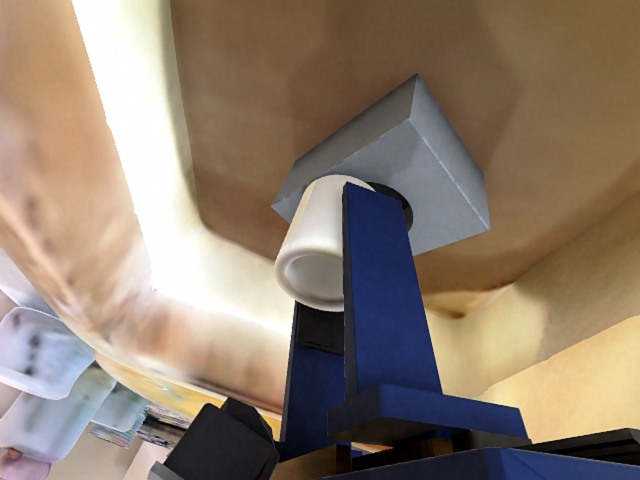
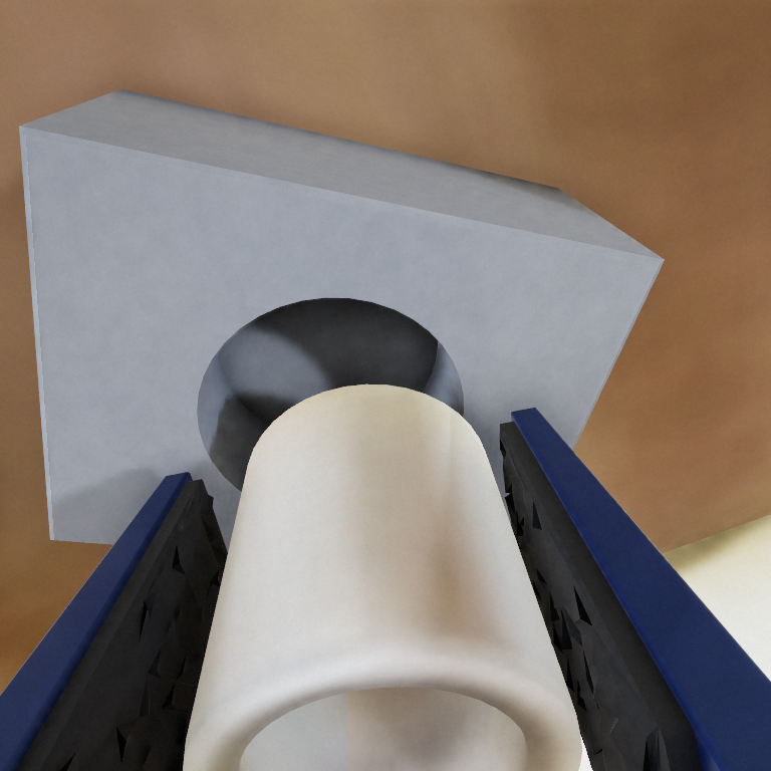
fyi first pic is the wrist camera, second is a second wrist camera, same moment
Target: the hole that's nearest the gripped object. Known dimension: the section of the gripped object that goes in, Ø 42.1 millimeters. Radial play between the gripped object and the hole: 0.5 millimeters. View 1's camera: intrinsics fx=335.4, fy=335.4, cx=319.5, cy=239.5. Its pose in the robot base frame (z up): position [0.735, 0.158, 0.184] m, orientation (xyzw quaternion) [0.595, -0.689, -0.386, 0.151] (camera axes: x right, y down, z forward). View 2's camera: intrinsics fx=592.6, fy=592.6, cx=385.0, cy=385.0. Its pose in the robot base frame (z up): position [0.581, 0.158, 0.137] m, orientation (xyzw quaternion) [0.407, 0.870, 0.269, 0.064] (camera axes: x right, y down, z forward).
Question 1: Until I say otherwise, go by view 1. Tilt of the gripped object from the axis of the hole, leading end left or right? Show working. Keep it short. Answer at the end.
Leading end at [342, 208]
30 mm back along its center line: [330, 251]
If it were straight, that would be at [328, 252]
The difference has a component of 2.1 px right
At about 2.22 px/mm, that's 2.1 / 2.22 = 0.9 mm
Its tail end leans asin(0.9 / 30) = 2° that way, so its leading end points left
So: left
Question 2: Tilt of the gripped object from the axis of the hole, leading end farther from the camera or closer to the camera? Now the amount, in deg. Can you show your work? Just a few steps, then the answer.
Leading end at [342, 208]
30 mm back along its center line: [330, 251]
If it were straight, that would be at [328, 252]
The difference has a component of 1.5 px closer to the camera
At about 1.42 px/mm, that's 1.5 / 1.42 = 1.1 mm
Its tail end leans asin(1.1 / 30) = 2° that way, so its leading end points farther from the camera
So: farther, 2°
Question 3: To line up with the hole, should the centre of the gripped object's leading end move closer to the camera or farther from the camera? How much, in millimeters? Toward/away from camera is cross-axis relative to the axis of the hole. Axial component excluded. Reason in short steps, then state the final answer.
View 1: leading end at [342, 208], hole at [369, 216]
View 2: leading end at [368, 485], hole at [333, 420]
Let g be the gap along the axis, d the offset away from view 1's camera, and s the offset to the right in view 1
s ≈ -14.5 mm
In view 1 it looks -0.9 mm out along the axis: 0.68 g + 0.73 d + 0.05 s = -0.9
In view 2 it looks 11.7 mm out along the axis: 0.57 g - 0.37 d - 0.73 s = 11.7
Solving: g = 1.1 mm, d = -1.3 mm
So: farther, 1.3 mm
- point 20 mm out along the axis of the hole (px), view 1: [363, 244]
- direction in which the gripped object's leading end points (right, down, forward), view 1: [0.22, -0.70, 0.69]
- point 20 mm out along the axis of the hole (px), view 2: [338, 505]
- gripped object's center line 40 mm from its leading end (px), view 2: [381, 709]
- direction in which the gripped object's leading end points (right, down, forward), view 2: [-0.06, -0.51, 0.86]
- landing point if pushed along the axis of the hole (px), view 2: [368, 481]
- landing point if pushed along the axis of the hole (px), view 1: [342, 207]
